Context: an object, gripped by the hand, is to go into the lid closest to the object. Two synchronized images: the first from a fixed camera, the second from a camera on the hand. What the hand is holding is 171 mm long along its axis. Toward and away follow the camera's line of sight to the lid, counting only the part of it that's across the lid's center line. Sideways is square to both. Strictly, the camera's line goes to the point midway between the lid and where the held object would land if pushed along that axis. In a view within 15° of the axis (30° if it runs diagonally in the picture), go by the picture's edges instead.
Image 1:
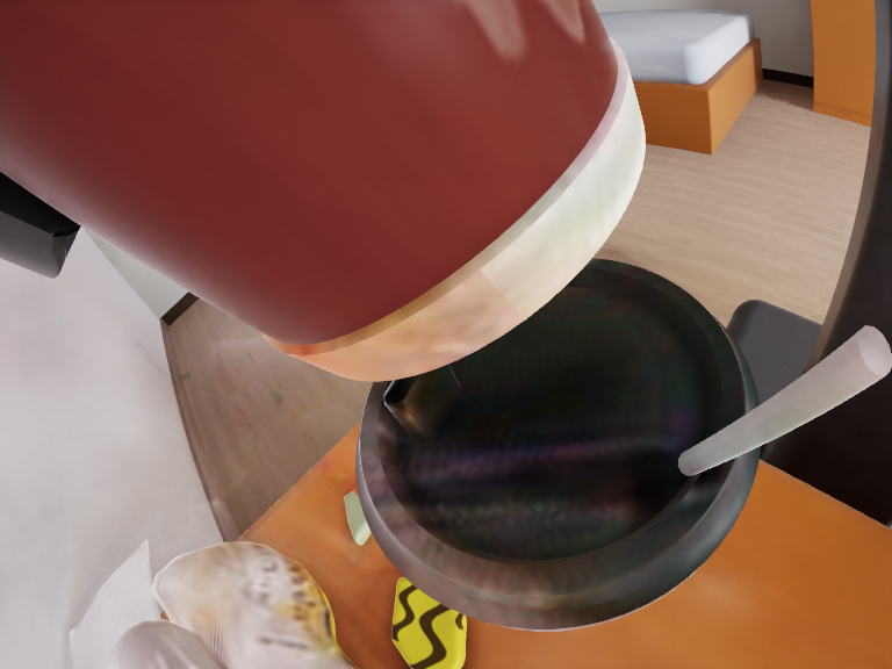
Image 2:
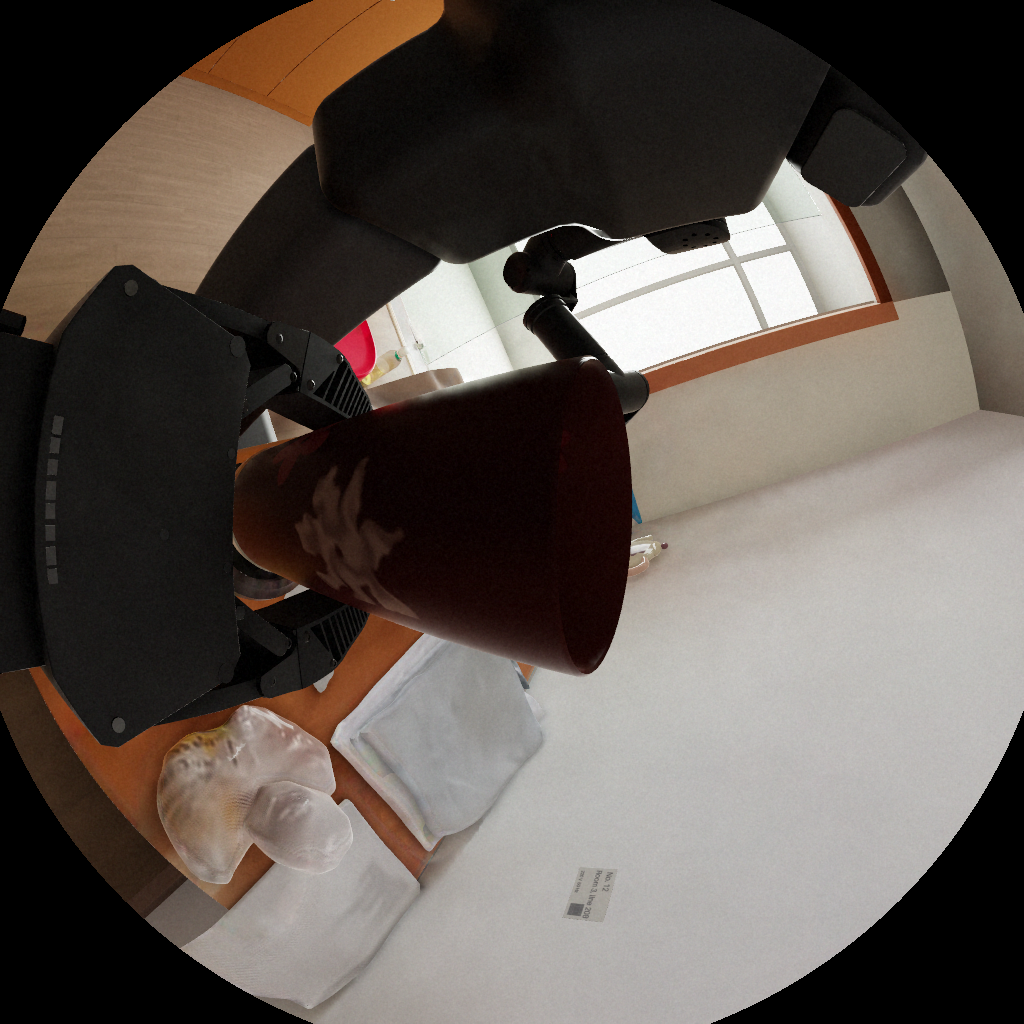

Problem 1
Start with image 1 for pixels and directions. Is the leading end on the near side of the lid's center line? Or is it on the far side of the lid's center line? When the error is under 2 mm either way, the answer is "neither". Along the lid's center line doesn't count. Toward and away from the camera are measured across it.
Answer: Far side
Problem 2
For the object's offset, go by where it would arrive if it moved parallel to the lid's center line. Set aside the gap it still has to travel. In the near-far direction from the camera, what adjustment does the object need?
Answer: Move it nearer the camera.
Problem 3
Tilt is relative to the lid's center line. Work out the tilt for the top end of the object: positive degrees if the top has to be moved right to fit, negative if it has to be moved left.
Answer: +16°
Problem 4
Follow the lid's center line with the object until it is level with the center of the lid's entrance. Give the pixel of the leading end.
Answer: x=508, y=353
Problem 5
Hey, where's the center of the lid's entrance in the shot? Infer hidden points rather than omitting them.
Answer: x=540, y=383
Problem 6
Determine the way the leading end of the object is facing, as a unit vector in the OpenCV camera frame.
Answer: [0.58, 0.49, 0.65]
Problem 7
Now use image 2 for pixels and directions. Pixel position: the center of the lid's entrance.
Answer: x=264, y=525
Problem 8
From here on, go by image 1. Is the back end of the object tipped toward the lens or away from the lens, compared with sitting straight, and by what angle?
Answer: Toward the lens, 5°
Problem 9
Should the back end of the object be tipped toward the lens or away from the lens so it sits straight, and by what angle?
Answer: Away from the lens, 5°
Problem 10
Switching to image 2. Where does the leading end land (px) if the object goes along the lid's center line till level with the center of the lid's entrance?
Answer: x=249, y=527
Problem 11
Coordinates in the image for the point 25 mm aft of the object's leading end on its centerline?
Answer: x=298, y=509
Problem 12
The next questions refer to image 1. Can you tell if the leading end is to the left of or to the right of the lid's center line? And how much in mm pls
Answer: 4.3 mm left
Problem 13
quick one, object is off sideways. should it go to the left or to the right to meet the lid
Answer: to the right
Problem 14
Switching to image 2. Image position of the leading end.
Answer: x=276, y=509
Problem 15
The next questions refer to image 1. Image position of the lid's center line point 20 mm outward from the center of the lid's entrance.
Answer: x=517, y=312
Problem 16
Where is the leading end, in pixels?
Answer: x=445, y=196
